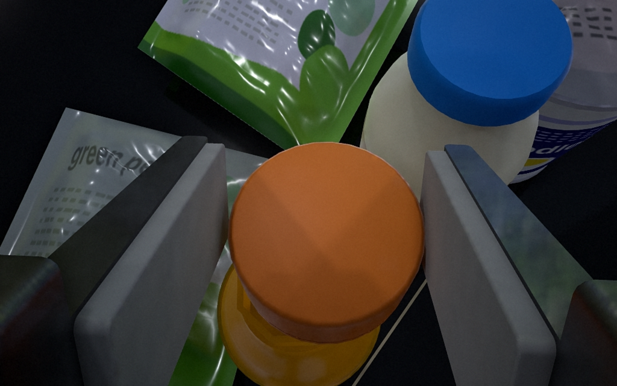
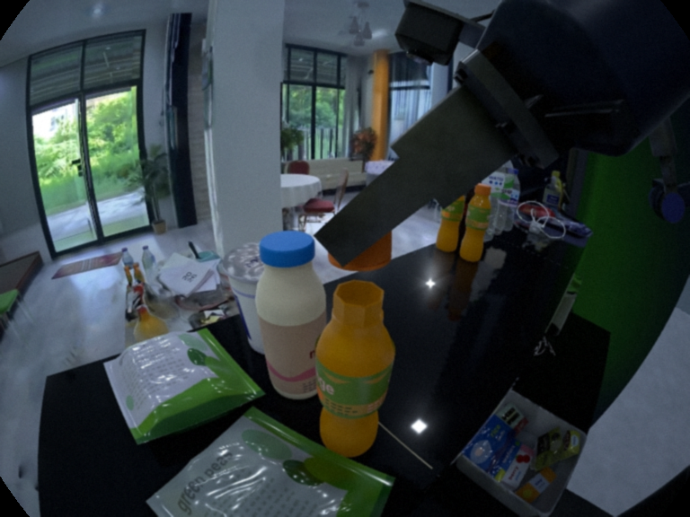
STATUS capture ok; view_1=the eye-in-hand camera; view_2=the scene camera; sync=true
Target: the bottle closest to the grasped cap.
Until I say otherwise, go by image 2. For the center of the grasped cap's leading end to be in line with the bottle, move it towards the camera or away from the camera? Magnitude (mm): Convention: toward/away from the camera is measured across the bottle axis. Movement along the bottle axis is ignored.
towards, 6.9 mm
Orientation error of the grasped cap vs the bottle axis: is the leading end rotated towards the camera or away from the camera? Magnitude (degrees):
towards, 1°
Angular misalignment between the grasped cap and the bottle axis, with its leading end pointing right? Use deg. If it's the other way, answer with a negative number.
4
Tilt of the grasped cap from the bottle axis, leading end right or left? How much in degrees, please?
right, 4°
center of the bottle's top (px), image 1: x=293, y=283
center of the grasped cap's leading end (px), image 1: x=324, y=257
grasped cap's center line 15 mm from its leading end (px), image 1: x=326, y=231
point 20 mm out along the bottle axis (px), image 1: x=289, y=264
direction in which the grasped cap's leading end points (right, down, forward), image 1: [0.02, 0.40, 0.92]
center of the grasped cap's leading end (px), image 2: x=359, y=257
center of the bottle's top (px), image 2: x=359, y=292
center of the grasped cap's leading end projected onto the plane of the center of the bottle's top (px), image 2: x=358, y=285
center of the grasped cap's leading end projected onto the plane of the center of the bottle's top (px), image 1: x=323, y=274
